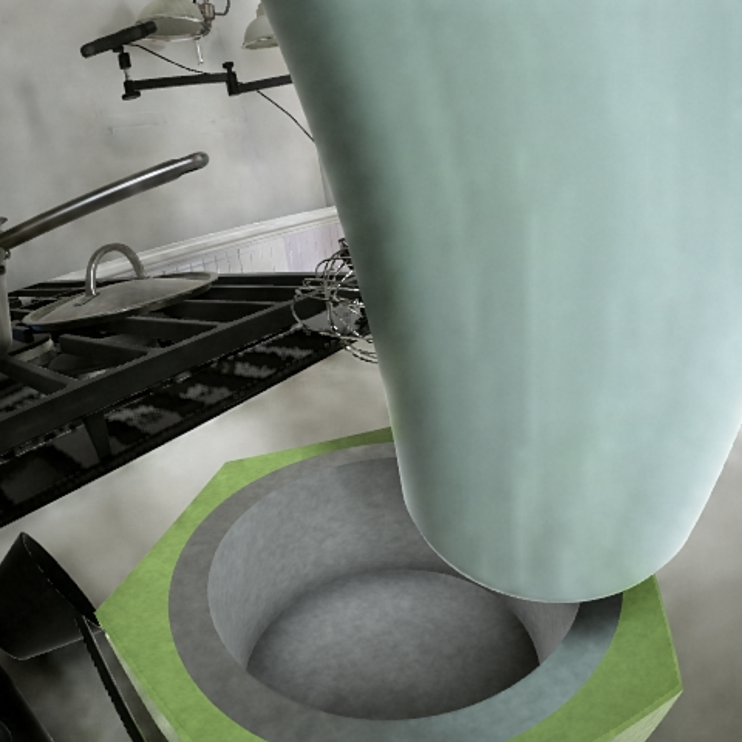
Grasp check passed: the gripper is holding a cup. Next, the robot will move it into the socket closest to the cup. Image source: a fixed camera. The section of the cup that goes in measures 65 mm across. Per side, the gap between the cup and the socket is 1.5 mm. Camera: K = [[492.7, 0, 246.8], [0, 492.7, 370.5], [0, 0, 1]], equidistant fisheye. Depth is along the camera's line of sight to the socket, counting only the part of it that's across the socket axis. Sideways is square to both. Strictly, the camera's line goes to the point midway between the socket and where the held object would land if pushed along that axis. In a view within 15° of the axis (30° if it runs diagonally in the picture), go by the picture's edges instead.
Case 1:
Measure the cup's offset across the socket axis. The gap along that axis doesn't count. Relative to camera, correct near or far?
Near
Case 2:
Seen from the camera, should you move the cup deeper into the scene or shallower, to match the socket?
Shallower
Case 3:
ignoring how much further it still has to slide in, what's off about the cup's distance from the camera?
it's too far
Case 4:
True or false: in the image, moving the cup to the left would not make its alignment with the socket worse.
True
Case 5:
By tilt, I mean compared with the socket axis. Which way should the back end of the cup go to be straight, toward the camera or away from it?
Away from the camera, by 5°.
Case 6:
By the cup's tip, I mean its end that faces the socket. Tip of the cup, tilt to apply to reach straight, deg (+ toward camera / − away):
5°
